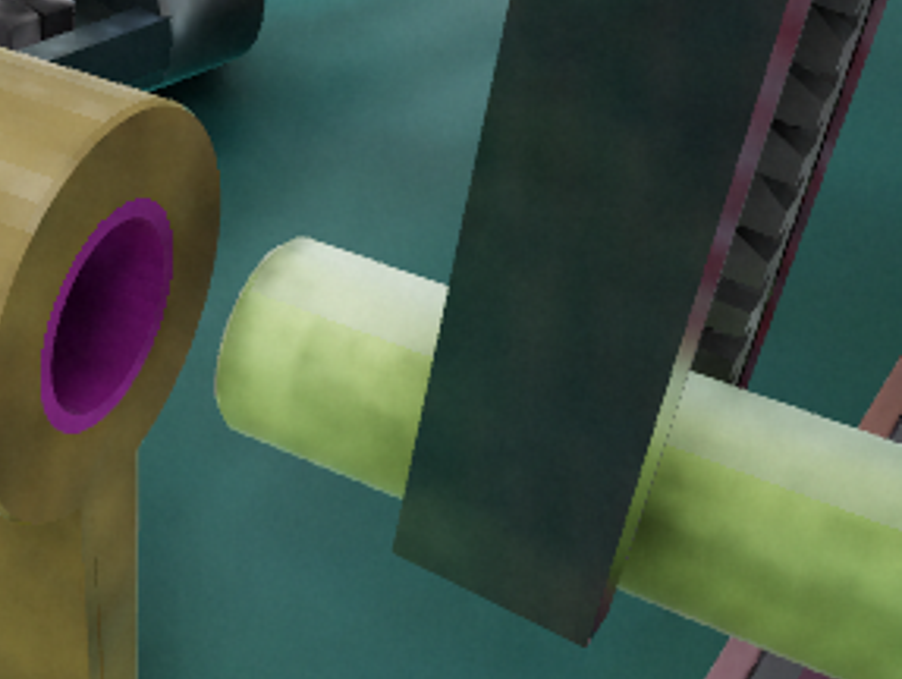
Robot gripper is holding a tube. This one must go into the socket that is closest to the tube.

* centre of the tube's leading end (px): [256, 328]
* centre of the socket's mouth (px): [109, 317]
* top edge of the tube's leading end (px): [293, 233]
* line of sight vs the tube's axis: 69 degrees
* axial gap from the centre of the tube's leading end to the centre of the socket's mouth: 10.1 mm
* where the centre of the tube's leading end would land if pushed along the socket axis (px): [132, 282]
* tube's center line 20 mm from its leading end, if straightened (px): [535, 433]

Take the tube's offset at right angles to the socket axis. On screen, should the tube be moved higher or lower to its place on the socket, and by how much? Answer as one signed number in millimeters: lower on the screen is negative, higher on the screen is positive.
-3.0 mm

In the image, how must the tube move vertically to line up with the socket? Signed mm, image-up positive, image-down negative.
-3.0 mm

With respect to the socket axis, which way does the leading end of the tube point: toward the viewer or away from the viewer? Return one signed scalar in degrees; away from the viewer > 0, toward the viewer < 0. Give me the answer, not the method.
-1
